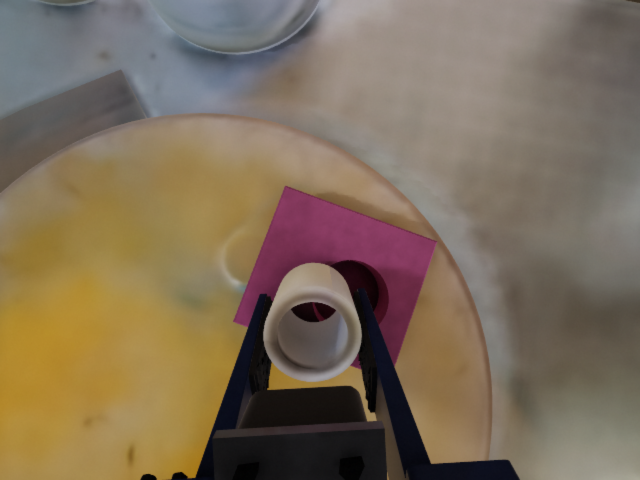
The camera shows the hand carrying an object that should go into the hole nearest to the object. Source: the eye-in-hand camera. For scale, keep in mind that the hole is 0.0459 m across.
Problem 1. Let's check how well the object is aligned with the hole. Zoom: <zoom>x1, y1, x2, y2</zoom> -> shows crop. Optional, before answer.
<zoom>200, 170, 440, 410</zoom>
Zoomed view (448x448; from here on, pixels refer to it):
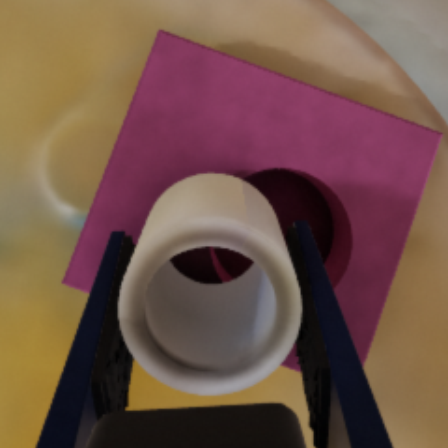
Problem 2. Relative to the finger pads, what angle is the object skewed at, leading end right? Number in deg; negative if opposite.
0
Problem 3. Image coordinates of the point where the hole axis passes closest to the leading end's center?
(282, 241)
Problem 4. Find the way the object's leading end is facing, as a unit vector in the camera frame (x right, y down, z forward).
[-0.01, -0.16, 0.99]
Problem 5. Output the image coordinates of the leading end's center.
(212, 238)
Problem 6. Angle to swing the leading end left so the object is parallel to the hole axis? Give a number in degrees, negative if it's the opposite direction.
0
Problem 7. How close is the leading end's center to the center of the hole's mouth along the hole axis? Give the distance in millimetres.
Can't tell exactly from nearly end-on: about 0 to 15 mm. A look from the side would help.
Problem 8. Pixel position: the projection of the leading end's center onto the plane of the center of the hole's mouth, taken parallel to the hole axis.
(212, 236)
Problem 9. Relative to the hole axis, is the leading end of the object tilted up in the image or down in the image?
Up
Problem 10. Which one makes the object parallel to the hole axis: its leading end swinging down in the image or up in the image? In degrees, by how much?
Down, 13°
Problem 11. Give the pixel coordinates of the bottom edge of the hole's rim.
(281, 312)
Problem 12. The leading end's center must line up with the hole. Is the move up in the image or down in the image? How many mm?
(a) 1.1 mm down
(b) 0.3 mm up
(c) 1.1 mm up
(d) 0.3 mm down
a
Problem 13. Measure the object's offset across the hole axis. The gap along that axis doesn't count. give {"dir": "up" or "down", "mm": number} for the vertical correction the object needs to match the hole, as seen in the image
{"dir": "down", "mm": 1.1}
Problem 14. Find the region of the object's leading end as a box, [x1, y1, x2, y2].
[145, 172, 279, 300]
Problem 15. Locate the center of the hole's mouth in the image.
(281, 239)
